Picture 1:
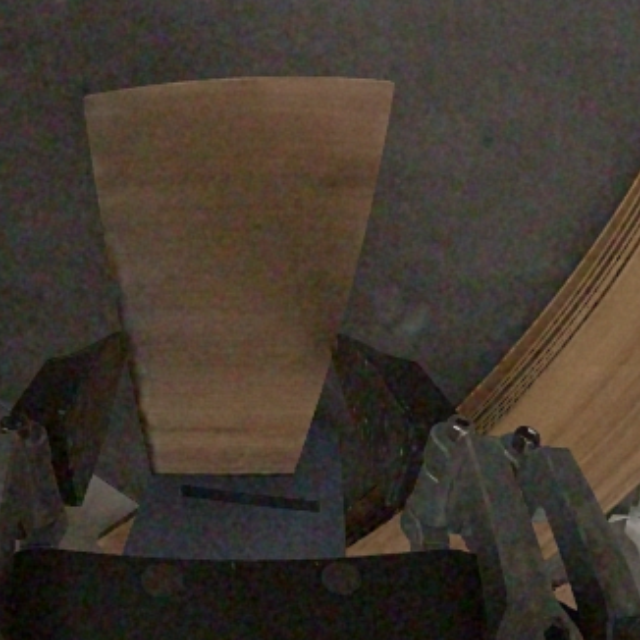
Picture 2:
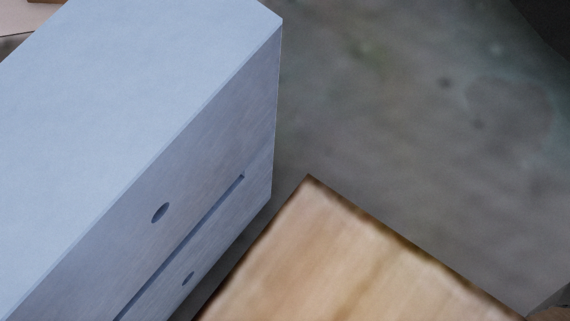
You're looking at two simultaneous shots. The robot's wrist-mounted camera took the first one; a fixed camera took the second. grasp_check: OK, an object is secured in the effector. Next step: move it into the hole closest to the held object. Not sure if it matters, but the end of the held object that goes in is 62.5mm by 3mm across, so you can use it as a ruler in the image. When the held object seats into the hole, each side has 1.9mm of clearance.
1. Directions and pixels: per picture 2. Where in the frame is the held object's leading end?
(247, 252)
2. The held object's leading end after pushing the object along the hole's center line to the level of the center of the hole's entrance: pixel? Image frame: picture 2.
(204, 217)
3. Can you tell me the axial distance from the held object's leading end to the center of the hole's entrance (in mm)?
17 mm
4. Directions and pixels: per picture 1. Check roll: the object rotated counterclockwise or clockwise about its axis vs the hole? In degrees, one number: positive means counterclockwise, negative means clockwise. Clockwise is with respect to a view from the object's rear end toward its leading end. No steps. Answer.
9.0
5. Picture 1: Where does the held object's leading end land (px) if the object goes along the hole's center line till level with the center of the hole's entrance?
(220, 498)
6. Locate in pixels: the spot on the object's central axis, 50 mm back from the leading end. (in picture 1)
(227, 404)
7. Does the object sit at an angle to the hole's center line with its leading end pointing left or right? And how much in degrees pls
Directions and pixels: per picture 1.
left, 1.4°
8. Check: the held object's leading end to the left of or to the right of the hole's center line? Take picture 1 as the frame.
left
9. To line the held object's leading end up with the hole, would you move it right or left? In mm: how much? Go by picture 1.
right, 13 mm
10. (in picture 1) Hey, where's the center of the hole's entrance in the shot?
(249, 499)
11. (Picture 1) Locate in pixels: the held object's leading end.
(222, 473)
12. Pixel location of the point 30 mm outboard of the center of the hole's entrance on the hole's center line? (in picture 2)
(251, 312)
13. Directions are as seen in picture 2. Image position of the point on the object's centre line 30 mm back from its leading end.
(321, 310)
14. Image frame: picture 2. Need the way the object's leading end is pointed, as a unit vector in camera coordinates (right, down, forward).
[-0.75, -0.51, 0.43]
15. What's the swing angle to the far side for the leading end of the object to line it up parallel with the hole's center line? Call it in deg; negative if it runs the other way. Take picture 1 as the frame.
-14.4
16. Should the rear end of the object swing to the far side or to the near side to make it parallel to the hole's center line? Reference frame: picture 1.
far side
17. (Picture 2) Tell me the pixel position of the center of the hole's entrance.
(176, 251)
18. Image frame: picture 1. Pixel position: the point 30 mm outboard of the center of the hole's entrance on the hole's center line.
(255, 454)
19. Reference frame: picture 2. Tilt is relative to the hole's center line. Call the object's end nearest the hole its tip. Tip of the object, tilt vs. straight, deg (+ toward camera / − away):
-14.4°
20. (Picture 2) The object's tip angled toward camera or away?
away
